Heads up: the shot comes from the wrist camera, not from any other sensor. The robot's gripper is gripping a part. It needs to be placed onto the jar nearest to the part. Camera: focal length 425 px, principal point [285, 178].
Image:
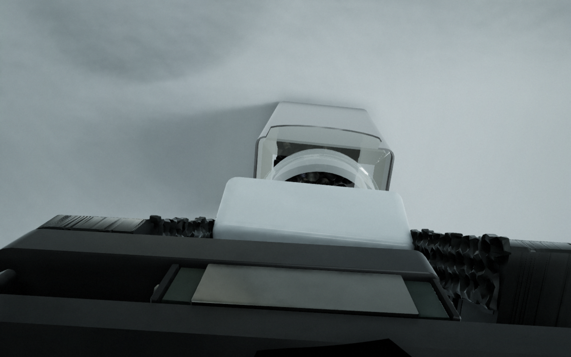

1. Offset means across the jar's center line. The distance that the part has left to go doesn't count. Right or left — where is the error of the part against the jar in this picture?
Left

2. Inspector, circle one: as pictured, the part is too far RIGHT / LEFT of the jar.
Left

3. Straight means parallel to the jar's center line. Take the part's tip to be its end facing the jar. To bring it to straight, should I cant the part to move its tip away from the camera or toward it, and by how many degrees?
Tip away from the camera, 17°

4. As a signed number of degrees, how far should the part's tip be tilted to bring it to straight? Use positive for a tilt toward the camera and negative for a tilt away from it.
-17°

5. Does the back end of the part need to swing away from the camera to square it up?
No

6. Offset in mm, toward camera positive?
-3.1 mm
